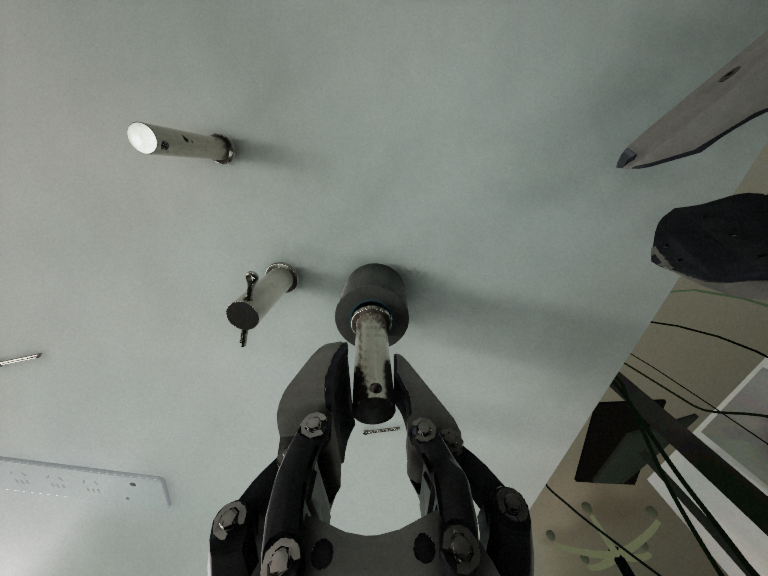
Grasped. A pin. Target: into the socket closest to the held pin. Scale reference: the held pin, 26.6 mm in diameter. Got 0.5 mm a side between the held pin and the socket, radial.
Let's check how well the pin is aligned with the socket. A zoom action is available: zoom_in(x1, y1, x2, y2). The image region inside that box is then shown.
zoom_in(310, 280, 480, 450)
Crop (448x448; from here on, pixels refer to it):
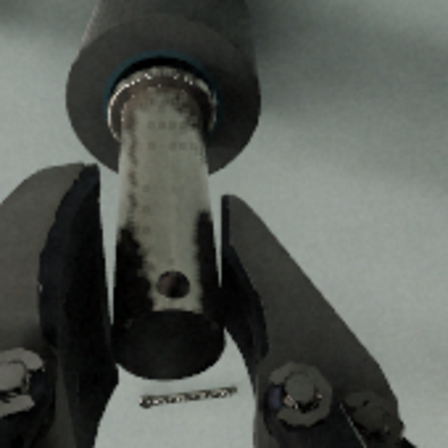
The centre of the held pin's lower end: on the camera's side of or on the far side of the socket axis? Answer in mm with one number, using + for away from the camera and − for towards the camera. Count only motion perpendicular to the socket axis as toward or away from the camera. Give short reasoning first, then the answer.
Leading end at (161, 110), socket at (162, 104)
Gap along the axis ≈ 5.5 mm
Pushed straight in, it lands at (162, 98)
Its miss has a component of 6.0 px towards the camera
Scale that way ≈ 3.41 px/mm
Offset = 6.0 / 3.41 = 1.8 mm
=> -1.8
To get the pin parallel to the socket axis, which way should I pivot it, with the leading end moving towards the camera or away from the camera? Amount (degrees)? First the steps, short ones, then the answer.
If it were straight, the pin would be seen about 31° from end-on
It's seen about 38° from end-on
Its back end leans 38 - 31 = 7° away from the camera, so its leading end points towards the camera
=> away, 7°
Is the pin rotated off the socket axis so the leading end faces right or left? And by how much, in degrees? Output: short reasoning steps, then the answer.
Leading end at (161, 110)
50 mm back along its center line: (166, 275)
If it were straight, that would be at (143, 251)
The difference has a component of 25.8 px right
At about 5.43 px/mm, that's 25.8 / 5.43 = 4.8 mm
Its back end leans asin(4.8 / 50) = 6° that way, so its leading end points left
=> left, 6°
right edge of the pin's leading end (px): (214, 113)
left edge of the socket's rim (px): (109, 98)
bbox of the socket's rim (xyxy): [109, 56, 216, 150]
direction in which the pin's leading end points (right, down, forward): [-0.06, -0.51, 0.86]
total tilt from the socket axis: 9°
